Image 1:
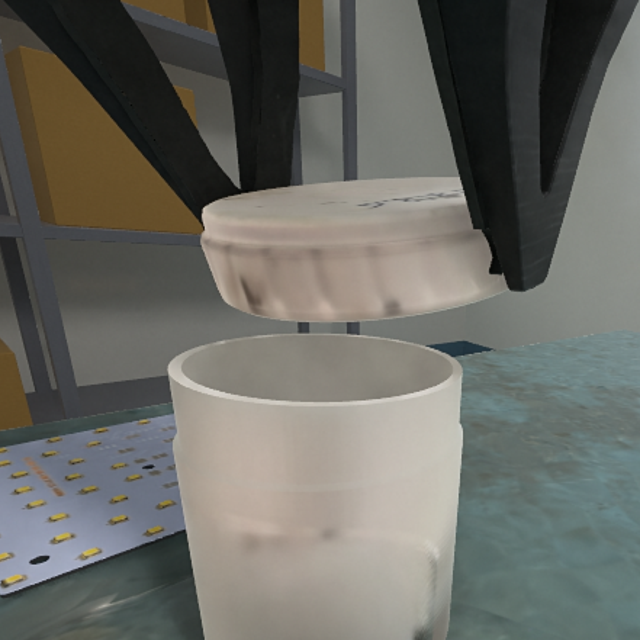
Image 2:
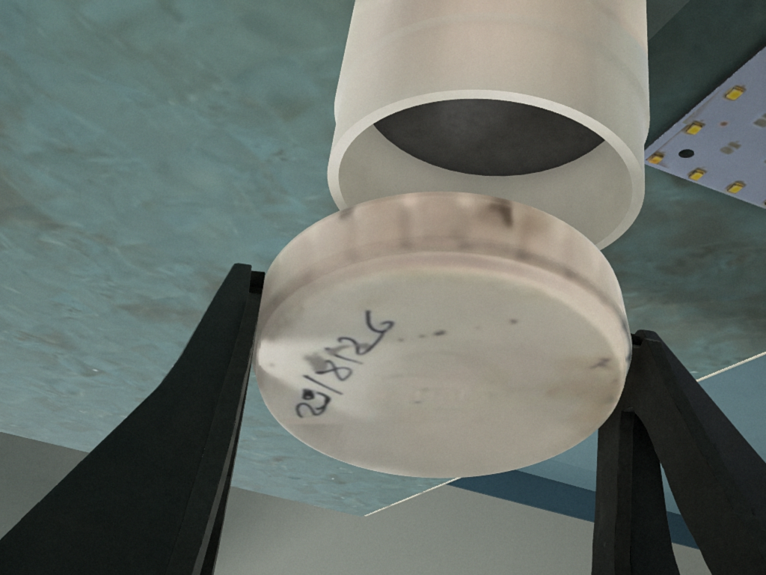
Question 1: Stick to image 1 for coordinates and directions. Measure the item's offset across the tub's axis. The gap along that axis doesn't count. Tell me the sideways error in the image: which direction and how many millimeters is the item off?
Right, 11 mm
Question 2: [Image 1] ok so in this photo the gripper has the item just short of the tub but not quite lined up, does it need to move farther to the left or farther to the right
farther to the left
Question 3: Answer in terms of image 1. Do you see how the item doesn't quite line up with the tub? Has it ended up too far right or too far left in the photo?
It's ended up too far right.
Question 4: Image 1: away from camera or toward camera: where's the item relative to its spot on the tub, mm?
away from camera, 9 mm
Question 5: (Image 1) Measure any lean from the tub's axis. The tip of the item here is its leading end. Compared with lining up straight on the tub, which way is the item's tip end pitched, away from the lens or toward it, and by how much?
Away from the lens, 8°
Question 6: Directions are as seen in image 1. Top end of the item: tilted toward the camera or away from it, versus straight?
Toward
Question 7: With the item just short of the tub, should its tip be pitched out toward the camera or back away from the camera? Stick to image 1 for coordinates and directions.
Out toward the camera
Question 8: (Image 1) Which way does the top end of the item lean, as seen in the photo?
Left
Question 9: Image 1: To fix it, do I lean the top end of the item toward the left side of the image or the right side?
Right side
